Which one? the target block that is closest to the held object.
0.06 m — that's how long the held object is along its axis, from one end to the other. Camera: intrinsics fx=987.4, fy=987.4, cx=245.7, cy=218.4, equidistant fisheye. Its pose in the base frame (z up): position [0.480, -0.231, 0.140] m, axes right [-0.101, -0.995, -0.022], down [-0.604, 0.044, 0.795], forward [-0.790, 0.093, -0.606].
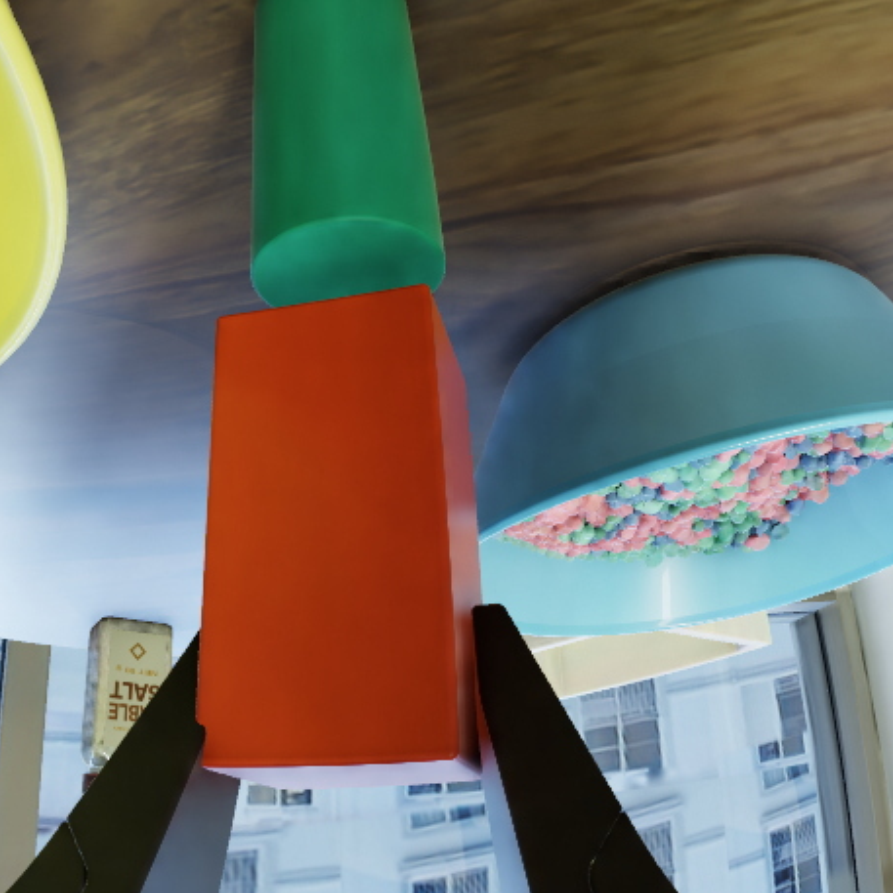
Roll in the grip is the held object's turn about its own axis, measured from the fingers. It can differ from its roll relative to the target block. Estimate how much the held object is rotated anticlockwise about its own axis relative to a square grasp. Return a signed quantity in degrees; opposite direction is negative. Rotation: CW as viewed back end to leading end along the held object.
10
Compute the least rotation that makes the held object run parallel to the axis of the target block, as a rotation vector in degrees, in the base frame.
[0, 0, 0]
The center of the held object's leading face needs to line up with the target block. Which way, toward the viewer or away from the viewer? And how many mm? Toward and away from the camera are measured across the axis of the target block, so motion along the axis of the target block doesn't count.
3.2 mm toward
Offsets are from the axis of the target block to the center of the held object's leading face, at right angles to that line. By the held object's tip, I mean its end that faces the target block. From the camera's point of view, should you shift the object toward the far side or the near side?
The near side
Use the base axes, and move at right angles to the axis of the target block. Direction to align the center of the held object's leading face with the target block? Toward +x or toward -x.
+x
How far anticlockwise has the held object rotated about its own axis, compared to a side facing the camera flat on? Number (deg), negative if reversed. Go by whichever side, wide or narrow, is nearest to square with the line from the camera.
14
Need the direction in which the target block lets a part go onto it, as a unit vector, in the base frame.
[0.00, 0.00, -1.00]
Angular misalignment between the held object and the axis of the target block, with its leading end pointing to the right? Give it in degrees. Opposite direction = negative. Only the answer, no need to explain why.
0
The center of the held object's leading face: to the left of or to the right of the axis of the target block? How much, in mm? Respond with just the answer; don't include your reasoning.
0.5 mm left
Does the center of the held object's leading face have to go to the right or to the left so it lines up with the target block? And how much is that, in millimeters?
0.5 mm right
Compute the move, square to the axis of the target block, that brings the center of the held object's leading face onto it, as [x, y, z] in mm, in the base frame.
[3.2, -0.4, 0.0]
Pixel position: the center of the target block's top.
(348,277)
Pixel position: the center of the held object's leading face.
(348,350)
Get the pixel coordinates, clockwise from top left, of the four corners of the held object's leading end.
(214,314), (427,277), (465,380), (284,407)
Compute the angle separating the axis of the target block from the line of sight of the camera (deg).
56
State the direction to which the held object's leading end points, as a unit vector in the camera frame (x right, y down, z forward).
[0.03, -0.80, 0.60]
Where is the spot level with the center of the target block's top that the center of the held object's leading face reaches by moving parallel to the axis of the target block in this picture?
(345,289)
